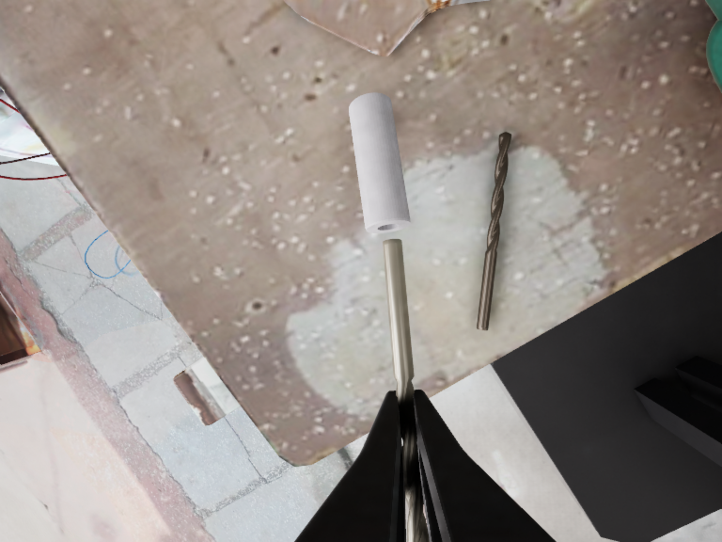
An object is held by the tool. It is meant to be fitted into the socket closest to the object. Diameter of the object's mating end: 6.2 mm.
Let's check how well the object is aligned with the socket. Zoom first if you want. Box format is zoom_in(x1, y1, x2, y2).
zoom_in(330, 200, 470, 340)
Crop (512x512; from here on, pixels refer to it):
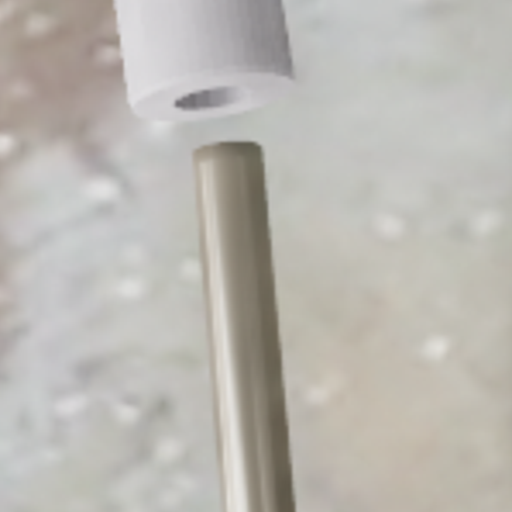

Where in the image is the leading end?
(227, 150)

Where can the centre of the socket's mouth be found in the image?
(212, 98)

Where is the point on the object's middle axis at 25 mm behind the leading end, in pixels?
(252, 441)

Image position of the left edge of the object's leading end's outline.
(191, 153)

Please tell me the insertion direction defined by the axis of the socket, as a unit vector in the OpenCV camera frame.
[-0.14, -0.98, 0.13]

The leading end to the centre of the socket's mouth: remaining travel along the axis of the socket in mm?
5.8 mm

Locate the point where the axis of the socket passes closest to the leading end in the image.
(222, 160)

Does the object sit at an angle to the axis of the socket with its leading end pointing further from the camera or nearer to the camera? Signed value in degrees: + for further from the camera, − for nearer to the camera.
+2

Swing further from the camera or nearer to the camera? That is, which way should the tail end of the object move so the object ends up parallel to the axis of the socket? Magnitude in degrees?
Further, 2 degrees
